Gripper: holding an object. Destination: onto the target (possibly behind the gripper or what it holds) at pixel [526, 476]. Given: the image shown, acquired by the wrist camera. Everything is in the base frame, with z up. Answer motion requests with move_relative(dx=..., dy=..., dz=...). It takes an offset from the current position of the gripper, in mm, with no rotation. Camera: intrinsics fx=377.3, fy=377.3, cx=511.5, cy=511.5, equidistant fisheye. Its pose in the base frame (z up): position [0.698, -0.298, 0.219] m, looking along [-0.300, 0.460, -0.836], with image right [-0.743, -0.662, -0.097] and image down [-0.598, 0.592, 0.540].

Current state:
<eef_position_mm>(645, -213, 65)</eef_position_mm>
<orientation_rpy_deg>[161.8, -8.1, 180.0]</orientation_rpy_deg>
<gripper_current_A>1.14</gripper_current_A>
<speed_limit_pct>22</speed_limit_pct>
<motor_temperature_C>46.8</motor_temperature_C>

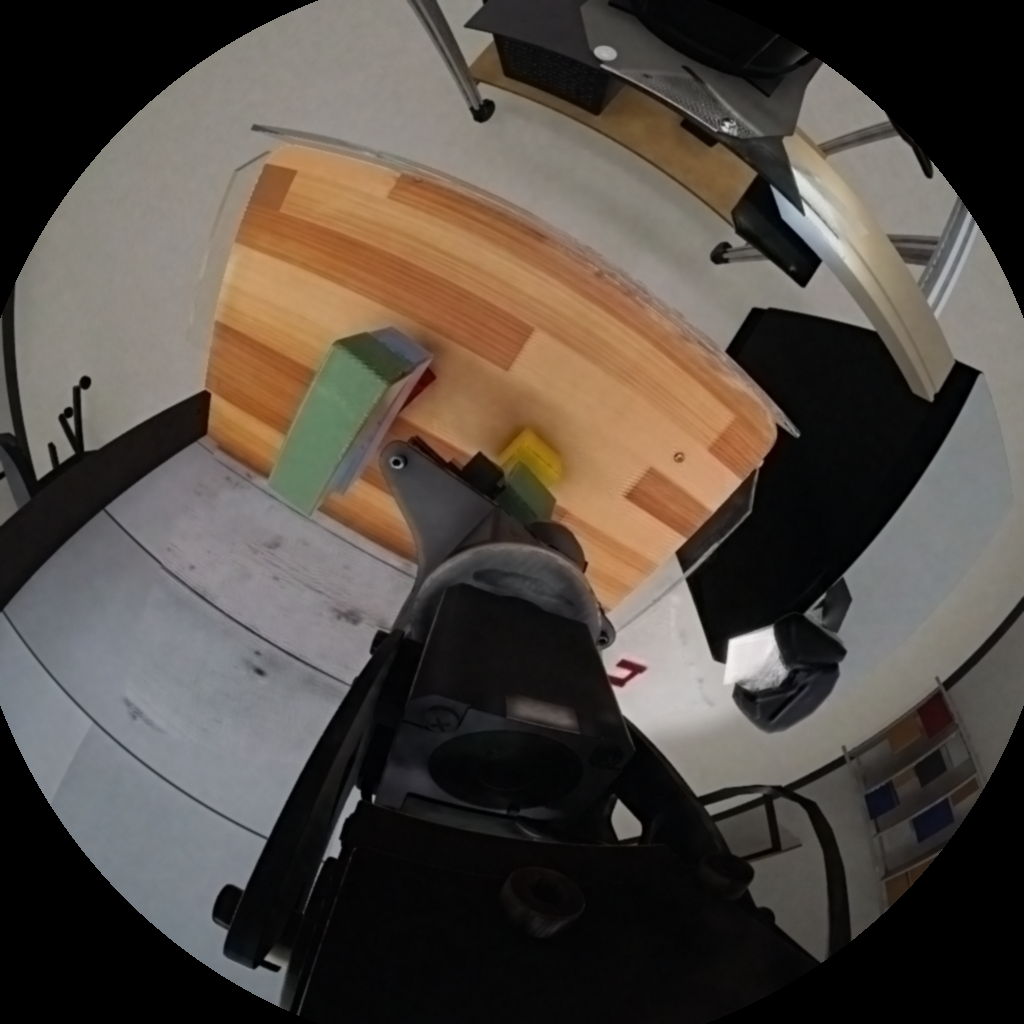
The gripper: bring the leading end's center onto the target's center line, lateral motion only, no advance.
move_relative(dx=-5, dy=2, dz=0)
